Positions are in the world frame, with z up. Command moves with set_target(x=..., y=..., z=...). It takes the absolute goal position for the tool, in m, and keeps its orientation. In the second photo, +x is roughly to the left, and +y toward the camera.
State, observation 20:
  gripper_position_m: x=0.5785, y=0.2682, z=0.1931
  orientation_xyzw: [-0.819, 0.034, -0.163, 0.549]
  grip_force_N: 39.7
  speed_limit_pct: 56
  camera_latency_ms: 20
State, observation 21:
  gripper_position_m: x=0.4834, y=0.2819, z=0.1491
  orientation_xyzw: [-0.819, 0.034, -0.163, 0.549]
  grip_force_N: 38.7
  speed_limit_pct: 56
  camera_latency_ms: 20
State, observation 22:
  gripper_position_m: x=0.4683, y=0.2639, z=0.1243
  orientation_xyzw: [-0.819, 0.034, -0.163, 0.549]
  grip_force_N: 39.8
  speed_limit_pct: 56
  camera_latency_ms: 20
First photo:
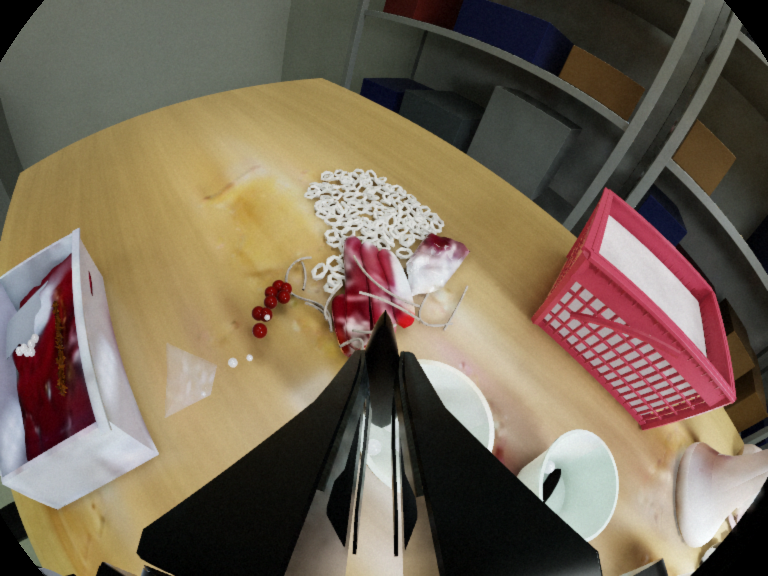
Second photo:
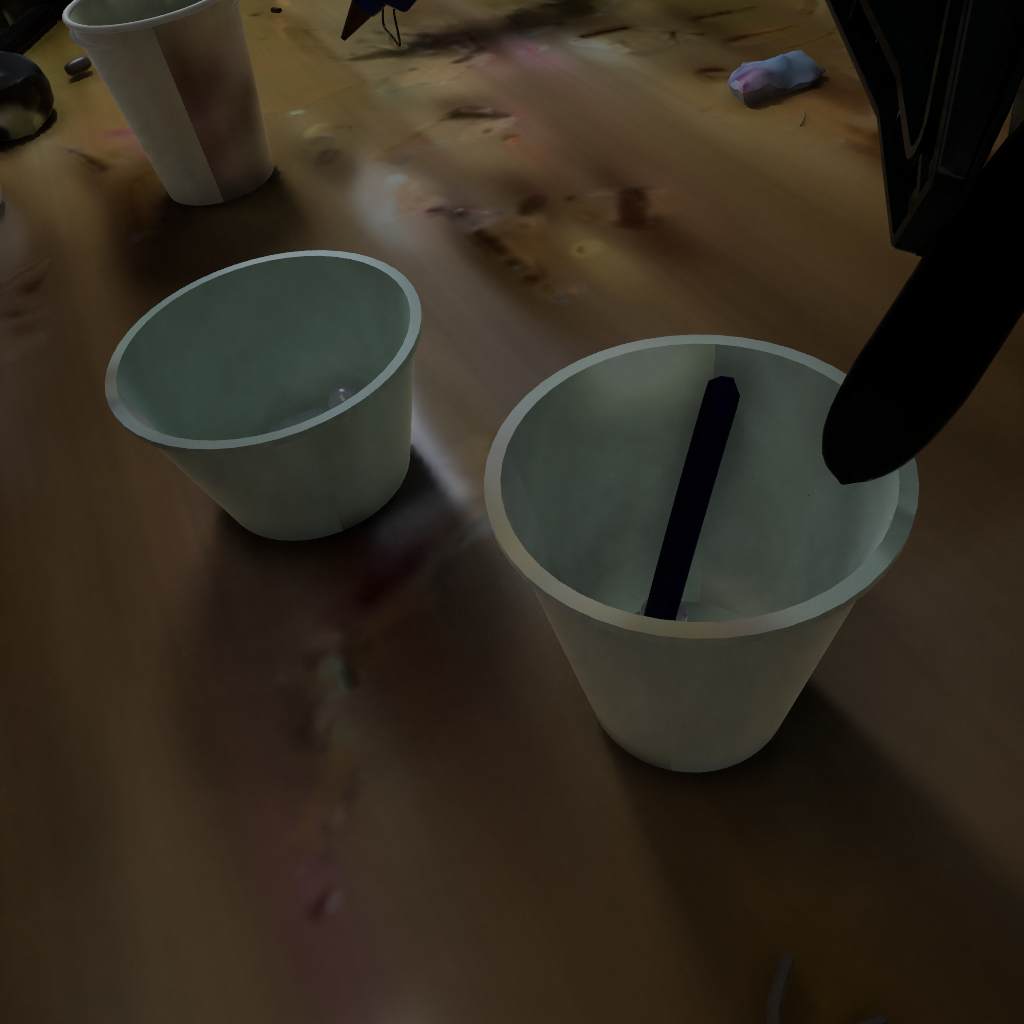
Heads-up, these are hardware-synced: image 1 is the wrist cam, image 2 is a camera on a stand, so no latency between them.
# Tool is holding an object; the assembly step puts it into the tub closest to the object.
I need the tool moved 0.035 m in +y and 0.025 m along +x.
set_target(x=0.4933, y=0.2989, z=0.1243)

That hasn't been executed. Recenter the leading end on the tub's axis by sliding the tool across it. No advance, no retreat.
set_target(x=0.4930, y=0.2583, z=0.1243)

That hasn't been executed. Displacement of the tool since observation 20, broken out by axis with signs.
x=-0.1102, y=-0.0043, z=-0.0688
